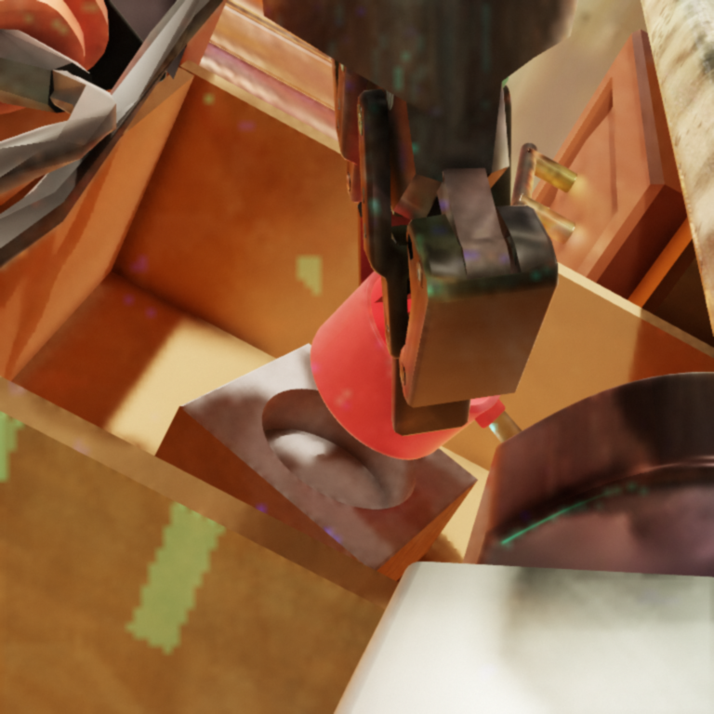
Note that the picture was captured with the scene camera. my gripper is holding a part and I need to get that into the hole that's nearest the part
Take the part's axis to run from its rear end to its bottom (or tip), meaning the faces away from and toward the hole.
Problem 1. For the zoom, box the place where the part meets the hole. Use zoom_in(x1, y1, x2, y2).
zoom_in(170, 260, 500, 590)
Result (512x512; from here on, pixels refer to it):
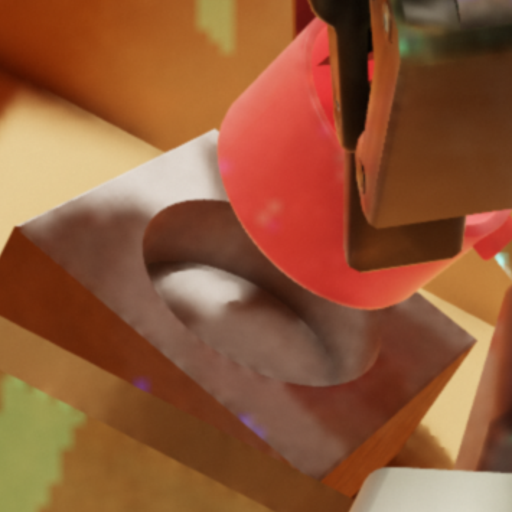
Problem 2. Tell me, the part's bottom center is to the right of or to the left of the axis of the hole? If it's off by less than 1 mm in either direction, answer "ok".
ok
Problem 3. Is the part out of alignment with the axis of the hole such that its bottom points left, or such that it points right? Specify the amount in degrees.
13° left
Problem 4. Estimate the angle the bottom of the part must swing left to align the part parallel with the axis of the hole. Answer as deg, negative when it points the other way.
-13
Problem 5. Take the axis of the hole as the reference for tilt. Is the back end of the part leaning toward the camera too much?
Yes
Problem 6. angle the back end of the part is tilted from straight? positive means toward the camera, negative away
+7°
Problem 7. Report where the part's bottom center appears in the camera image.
(316, 203)
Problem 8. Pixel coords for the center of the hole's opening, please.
(263, 288)
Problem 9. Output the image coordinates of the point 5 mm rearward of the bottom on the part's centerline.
(331, 190)
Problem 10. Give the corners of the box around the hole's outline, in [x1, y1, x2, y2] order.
[142, 199, 380, 385]
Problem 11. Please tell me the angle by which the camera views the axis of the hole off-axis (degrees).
56
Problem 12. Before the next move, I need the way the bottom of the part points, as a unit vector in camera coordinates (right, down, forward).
[-0.59, 0.56, 0.58]
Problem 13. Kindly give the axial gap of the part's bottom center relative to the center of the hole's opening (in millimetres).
24
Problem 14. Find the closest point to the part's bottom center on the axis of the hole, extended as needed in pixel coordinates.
(315, 203)
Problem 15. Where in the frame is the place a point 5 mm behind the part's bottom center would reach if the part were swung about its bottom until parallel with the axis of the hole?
(327, 185)
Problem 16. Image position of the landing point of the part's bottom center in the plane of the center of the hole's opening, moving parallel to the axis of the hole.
(264, 288)
